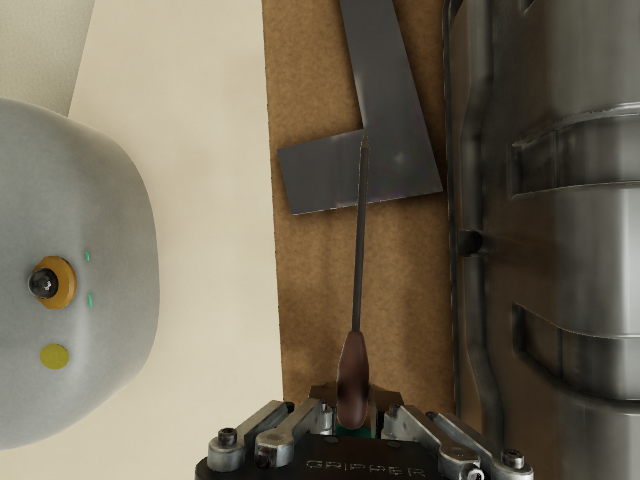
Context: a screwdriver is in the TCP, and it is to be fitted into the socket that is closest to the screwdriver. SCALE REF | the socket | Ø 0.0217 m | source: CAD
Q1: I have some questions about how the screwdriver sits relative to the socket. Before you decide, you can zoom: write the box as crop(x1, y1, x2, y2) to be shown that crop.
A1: crop(270, 300, 450, 480)
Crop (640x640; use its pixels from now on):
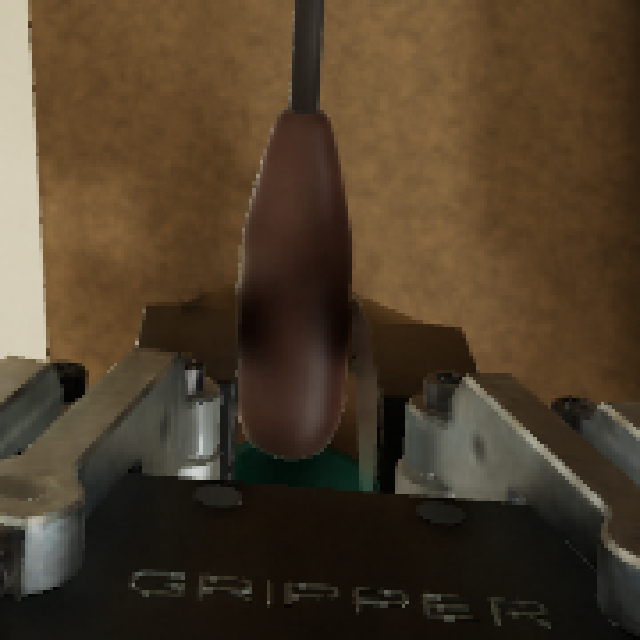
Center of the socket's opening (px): [302, 483]
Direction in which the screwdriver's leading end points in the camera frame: [-0.05, 1.00, 0.05]
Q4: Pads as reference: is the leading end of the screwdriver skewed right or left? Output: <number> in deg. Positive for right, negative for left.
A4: 0
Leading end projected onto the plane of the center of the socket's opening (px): [285, 454]
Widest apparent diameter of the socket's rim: 150 px
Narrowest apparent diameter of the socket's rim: 79 px
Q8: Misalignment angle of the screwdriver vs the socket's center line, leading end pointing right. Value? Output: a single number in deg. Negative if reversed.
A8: 5
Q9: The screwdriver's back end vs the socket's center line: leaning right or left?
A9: Left
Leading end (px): [287, 443]
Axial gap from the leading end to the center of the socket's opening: 1.8 mm
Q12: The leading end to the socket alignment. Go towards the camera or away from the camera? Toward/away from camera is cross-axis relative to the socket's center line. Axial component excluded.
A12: Towards
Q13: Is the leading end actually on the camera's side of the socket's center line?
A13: No
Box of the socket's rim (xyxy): [229, 442, 376, 528]
